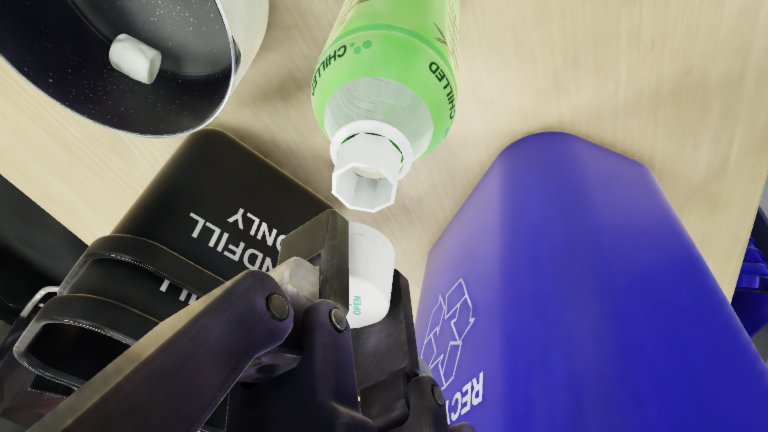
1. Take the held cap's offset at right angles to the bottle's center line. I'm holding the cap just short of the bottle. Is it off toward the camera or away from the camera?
It's off away from the camera.

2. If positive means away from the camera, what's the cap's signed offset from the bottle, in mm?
+5.2 mm

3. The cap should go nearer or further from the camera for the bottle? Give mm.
Nearer, 5.2 mm.
